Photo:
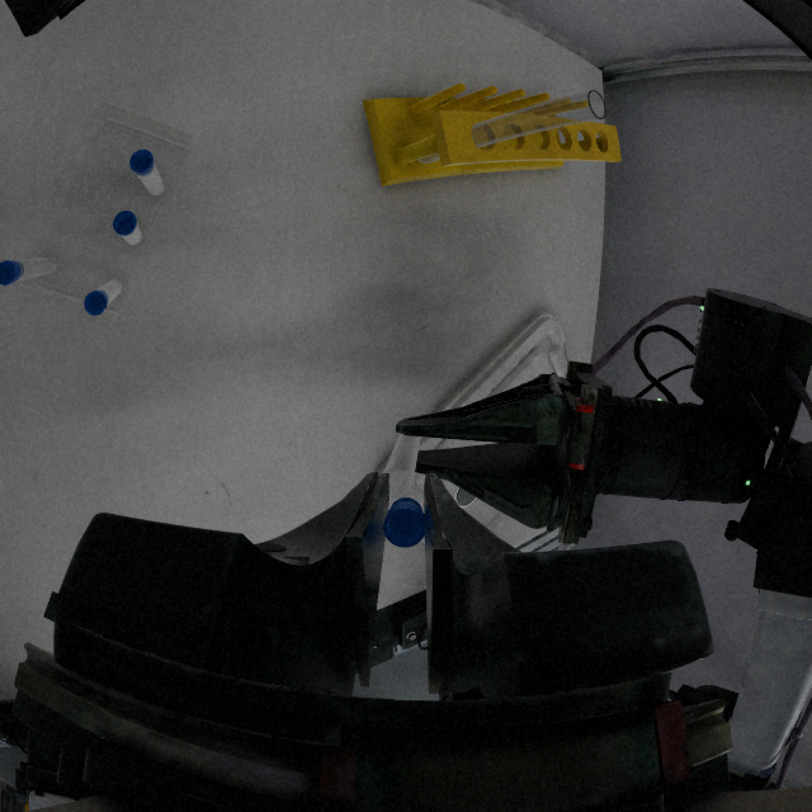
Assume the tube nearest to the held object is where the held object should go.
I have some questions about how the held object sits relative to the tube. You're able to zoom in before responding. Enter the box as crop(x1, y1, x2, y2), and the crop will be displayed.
crop(350, 440, 480, 570)
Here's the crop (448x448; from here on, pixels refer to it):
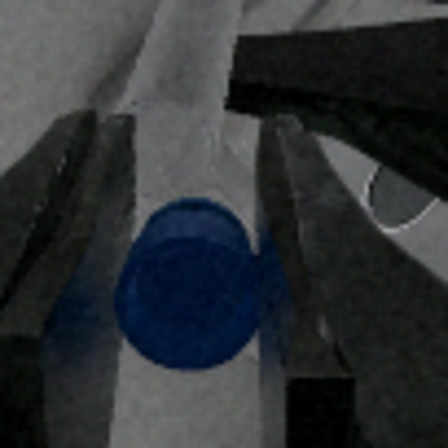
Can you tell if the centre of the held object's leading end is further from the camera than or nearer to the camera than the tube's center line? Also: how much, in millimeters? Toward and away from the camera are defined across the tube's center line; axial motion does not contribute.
Further, 2.6 mm
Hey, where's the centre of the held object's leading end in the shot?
[194, 245]
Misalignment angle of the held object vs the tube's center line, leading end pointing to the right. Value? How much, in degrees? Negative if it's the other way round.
-1
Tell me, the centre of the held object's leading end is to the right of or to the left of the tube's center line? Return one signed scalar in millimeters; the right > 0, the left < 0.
+5.6
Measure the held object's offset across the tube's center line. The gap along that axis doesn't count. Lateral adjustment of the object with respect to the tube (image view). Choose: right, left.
Left
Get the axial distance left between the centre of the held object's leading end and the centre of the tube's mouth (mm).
15.6 mm
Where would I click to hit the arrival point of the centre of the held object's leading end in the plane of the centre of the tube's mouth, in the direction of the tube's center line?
[206, 183]
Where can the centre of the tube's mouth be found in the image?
[161, 150]
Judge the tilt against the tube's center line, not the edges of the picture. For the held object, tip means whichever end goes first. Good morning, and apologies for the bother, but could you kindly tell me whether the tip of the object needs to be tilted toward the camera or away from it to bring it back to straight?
Toward
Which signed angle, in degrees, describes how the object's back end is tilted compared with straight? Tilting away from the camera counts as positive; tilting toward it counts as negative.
-8°
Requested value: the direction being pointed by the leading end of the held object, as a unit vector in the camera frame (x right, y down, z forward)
[0.04, -0.06, 1.00]
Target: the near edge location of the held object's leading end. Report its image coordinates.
[206, 194]
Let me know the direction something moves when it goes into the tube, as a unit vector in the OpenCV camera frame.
[0.08, -0.20, 0.98]
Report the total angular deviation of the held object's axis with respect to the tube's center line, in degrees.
8°
